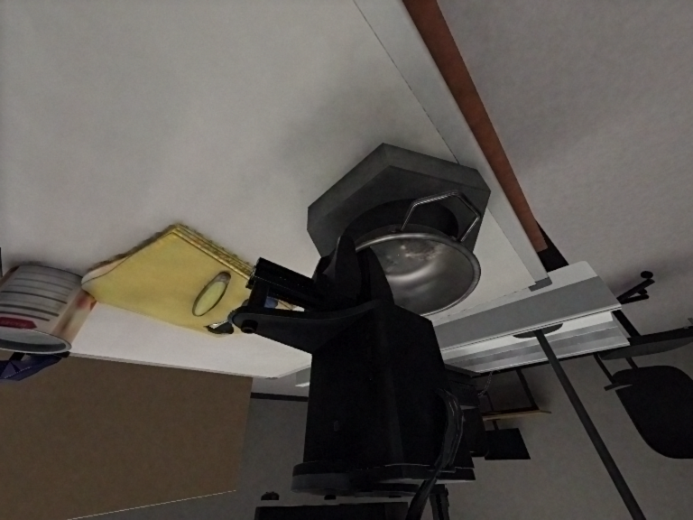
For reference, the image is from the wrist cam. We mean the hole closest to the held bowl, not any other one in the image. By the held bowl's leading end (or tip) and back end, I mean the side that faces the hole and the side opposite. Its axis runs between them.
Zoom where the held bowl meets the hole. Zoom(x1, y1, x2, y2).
zoom(270, 120, 510, 360)
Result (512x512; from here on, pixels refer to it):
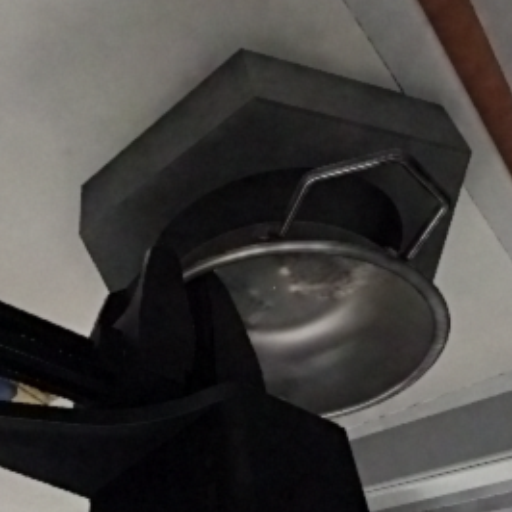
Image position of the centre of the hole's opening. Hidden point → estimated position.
(272, 267)
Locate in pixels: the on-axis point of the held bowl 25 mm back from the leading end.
(279, 344)
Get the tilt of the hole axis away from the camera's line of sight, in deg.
51.7°
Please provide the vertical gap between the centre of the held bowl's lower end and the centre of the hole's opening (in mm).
4.7 mm
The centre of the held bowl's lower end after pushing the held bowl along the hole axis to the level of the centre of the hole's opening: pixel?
(269, 276)
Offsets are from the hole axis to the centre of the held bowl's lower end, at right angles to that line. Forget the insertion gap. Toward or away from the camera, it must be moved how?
Toward the camera
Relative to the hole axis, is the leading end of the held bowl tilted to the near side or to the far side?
far side
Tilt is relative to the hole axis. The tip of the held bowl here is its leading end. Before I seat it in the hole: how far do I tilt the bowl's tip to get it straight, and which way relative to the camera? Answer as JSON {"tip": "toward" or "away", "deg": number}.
{"tip": "toward", "deg": 4.7}
